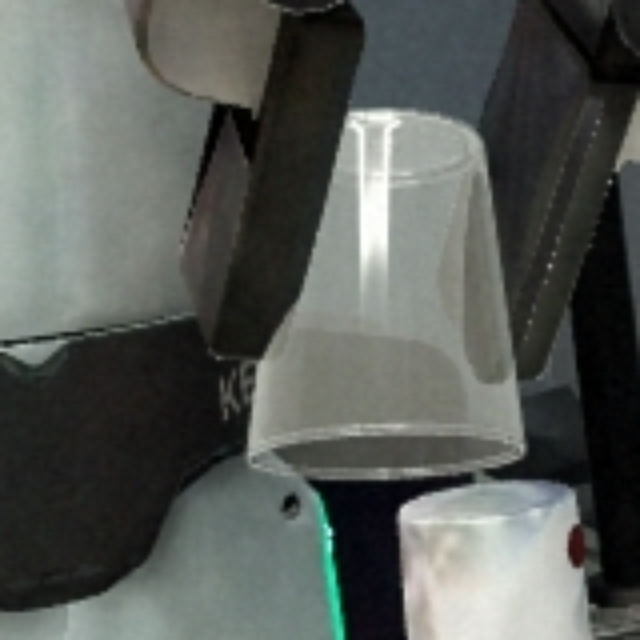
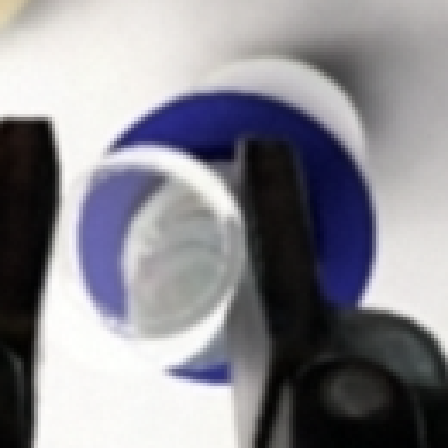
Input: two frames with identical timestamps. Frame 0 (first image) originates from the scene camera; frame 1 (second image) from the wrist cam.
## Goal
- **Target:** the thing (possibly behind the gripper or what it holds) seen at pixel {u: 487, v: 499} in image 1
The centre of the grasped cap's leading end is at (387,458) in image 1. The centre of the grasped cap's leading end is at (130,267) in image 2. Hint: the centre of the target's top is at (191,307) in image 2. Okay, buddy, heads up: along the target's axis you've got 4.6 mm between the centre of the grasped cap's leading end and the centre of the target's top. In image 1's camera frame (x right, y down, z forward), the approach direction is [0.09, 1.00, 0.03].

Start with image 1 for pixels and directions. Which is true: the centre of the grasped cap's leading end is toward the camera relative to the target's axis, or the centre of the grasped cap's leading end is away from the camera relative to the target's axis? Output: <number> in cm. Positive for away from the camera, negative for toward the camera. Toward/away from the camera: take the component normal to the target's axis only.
+0.26
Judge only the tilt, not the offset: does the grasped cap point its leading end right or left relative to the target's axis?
Left
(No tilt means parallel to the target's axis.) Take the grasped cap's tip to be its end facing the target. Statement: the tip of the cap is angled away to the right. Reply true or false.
false
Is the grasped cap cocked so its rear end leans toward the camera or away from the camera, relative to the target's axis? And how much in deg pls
Away, 19°
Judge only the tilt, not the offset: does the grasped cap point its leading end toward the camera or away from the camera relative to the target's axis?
Toward
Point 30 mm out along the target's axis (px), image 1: (459,193)
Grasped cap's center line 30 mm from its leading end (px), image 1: (385,170)
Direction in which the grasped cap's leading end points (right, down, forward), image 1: [0.06, 0.95, -0.31]
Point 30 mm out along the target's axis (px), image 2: (164,366)
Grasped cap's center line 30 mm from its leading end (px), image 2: (146,243)
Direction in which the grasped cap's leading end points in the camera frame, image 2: [-0.09, 0.22, 0.97]
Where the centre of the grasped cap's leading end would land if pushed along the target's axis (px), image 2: (135,260)
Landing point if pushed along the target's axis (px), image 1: (392,504)
